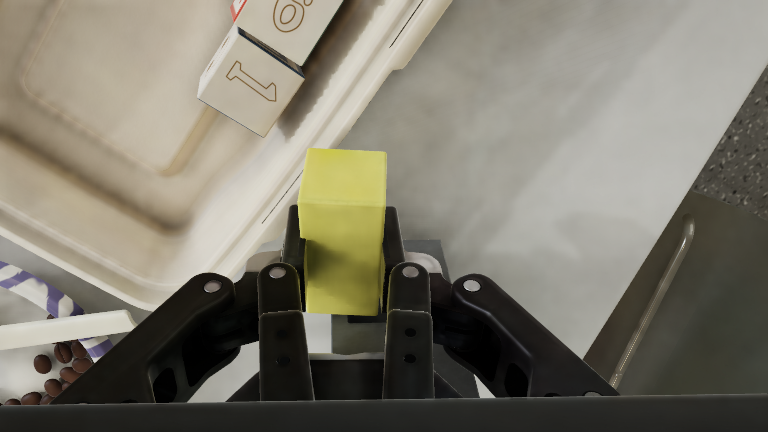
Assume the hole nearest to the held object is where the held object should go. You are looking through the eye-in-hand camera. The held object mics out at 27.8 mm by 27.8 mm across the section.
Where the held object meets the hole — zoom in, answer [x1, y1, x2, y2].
[190, 140, 450, 400]
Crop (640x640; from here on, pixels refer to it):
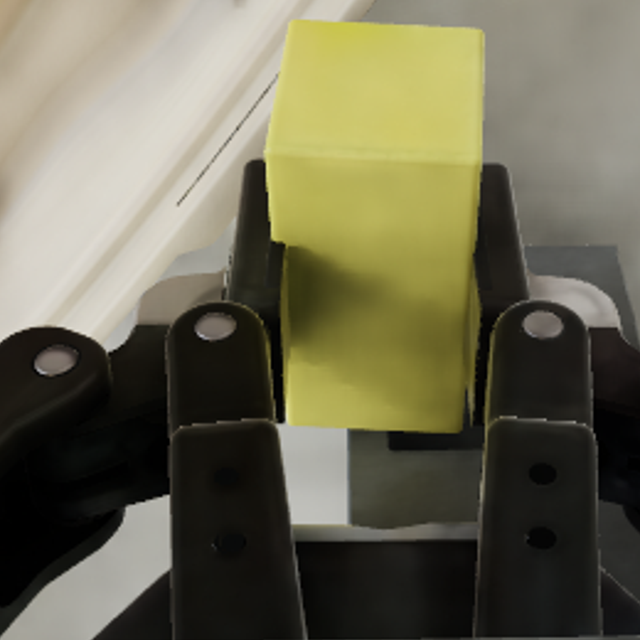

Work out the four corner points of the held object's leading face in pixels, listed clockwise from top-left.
[305, 295], [466, 302], [462, 436], [286, 428]

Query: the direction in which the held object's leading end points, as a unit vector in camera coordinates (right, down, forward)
[-0.05, 0.71, 0.70]

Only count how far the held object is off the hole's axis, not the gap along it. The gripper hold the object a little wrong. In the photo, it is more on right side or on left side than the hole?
Left side

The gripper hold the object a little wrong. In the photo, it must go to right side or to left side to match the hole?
Right side

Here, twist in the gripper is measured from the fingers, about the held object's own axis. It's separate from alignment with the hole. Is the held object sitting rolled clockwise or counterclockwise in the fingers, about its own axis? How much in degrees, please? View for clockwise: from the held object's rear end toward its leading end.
clockwise, 5°

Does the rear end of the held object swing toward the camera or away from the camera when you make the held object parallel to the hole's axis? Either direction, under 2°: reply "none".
away

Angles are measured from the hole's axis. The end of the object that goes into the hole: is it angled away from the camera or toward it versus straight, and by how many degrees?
Away from the camera, 7°

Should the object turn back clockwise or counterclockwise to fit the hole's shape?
counterclockwise

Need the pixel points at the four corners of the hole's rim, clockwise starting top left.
[383, 323], [549, 320], [571, 447], [388, 451]

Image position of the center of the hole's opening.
[473, 382]

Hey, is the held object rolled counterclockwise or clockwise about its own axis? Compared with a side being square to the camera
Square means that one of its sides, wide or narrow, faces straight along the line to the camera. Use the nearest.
clockwise

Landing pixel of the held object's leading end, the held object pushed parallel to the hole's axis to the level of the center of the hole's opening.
[380, 373]

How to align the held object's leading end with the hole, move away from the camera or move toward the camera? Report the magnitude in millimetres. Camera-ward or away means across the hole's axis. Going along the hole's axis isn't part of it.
toward, 1.2 mm

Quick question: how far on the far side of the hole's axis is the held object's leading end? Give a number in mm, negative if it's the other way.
1.2

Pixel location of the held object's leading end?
[380, 362]

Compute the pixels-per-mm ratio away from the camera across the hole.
4.4
